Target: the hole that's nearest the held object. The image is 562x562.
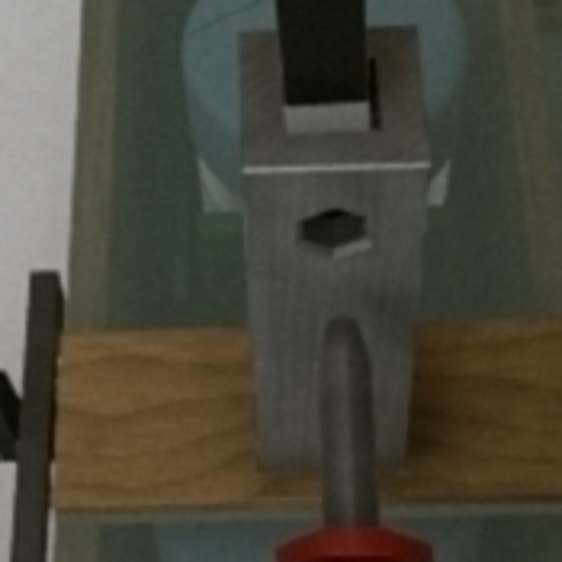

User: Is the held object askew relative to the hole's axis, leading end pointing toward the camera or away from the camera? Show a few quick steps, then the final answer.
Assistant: Leading end at (341, 321)
20 mm back along its center line: (349, 491)
If it were straight, that would be at (350, 484)
The difference has a component of 7.9 px away from the camera
At about 4.45 px/mm, that's 7.9 / 4.45 = 1.8 mm
Its tail end leans asin(1.8 / 20) = 5° that way, so its leading end points toward the camera
Answer: Toward
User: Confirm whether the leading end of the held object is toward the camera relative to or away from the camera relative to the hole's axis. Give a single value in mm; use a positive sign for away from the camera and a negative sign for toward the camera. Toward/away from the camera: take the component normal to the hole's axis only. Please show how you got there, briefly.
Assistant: Leading end at (341, 321), hole at (334, 233)
Gap along the axis ≈ 8.4 mm
Pushed straight in, it lands at (338, 258)
Its miss has a component of 25.6 px away from the camera
Scale that way ≈ 5.13 px/mm
Offset = 25.6 / 5.13 = 5.0 mm
Answer: 5.0
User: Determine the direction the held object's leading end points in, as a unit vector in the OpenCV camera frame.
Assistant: [0.00, -0.86, 0.51]
